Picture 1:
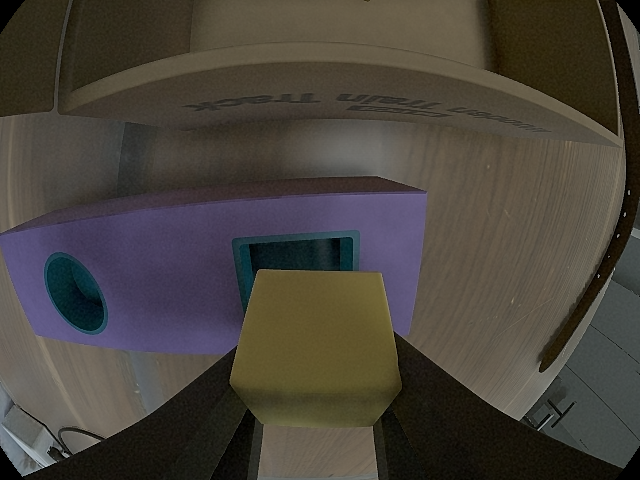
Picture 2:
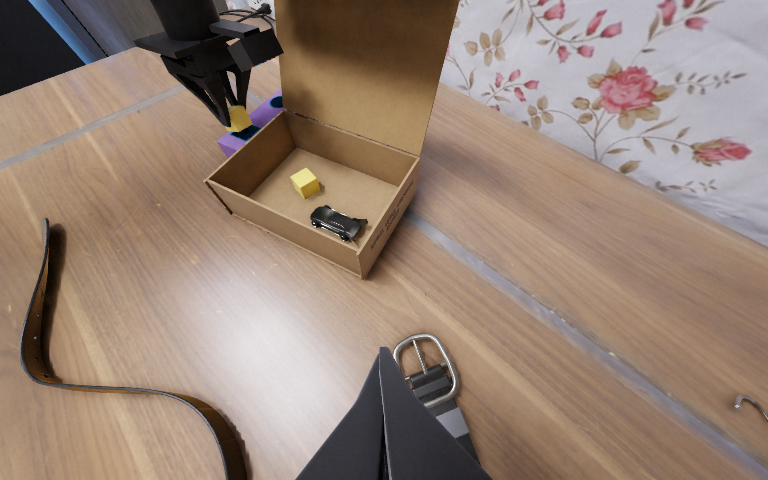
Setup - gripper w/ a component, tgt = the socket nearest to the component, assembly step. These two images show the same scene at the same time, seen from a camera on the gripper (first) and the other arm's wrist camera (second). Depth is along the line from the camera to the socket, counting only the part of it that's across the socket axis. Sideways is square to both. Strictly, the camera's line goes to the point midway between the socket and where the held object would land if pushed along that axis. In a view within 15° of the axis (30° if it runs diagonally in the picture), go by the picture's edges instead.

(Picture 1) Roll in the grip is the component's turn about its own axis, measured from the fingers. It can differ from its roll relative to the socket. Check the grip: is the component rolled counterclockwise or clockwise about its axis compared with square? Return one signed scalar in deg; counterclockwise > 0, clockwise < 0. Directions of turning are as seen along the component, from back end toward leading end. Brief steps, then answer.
Across its leading end, its midline runs from (265, 306) to (372, 308)
Square in the fingers, that would run from (265, 306) to (373, 308)
So it's rolled about 0°
=> 0
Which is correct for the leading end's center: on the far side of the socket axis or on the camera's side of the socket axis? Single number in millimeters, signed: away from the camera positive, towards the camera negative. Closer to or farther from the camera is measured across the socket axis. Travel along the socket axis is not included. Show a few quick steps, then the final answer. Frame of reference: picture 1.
Picture 1: leading end at (319, 308), socket at (299, 291)
Picture 2: leading end at (240, 128), socket at (245, 131)
Let g be the gap along the axis, d the offset away from picture 1's camera, and s the offset to the right in picture 1
s ≈ 3.9 mm
In picture 1 it looks 4.6 mm out along the axis: 0.5 g + 0.86 d - 0.05 s = 4.6
In picture 2 it looks 5.9 mm out along the axis: 0.83 g + 0.44 d - 0.34 s = 5.9
Solving: g = 8.3 mm, d = 0.7 mm
=> 0.7
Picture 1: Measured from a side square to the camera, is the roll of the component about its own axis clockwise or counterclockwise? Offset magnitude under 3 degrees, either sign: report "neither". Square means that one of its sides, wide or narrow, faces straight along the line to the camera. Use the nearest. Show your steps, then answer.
Across its leading end, its midline runs from (265, 306) to (372, 308)
Square to the camera, that would run from (265, 305) to (372, 308)
So it's rolled about 1° counterclockwise
=> neither
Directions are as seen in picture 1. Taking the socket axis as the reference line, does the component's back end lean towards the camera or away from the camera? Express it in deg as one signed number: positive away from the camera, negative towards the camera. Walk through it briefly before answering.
If it were straight, the component would be seen about 35° from end-on
It's seen about 52° from end-on
Its back end leans 52 - 35 = 17° away from the camera, so its leading end points towards the camera
=> 17
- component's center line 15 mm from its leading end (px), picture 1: (317, 365)
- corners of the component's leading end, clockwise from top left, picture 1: (257, 267), (381, 269), (365, 336), (272, 334)
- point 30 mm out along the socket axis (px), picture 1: (312, 378)
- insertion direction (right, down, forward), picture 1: [-0.14, -0.32, 0.94]
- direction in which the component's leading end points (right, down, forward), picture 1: [0.02, -0.60, 0.80]
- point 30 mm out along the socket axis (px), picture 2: (235, 112)
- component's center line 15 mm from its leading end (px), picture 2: (234, 117)
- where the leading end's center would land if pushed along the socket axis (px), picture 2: (243, 133)
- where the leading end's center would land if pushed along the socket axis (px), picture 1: (314, 290)
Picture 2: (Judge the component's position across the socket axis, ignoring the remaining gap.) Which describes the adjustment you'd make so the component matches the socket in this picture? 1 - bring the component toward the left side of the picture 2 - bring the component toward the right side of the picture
2
